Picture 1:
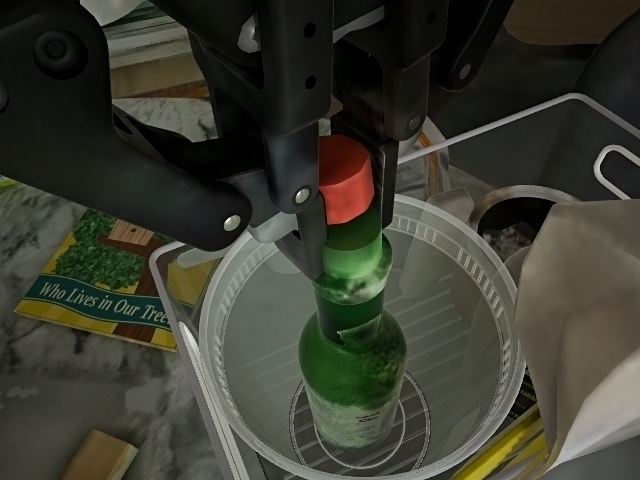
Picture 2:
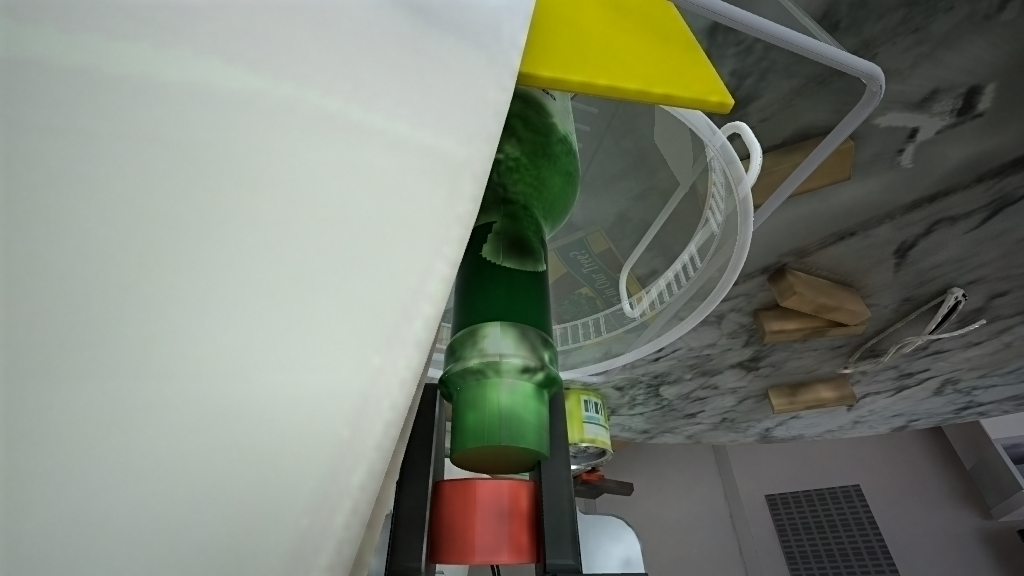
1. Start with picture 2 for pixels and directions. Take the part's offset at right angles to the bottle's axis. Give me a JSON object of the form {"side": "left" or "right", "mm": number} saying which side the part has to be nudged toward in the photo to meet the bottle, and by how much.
{"side": "right", "mm": 2.7}

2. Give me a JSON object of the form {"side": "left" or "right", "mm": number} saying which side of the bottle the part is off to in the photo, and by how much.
{"side": "left", "mm": 2.7}

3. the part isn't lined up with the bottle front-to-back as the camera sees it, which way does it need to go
forward, toward the camera

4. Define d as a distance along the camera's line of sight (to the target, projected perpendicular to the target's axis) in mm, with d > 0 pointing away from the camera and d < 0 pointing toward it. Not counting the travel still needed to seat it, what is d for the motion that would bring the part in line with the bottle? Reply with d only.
-8.5

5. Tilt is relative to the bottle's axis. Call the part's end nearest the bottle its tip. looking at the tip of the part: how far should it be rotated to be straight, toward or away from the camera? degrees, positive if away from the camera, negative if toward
+7.9°
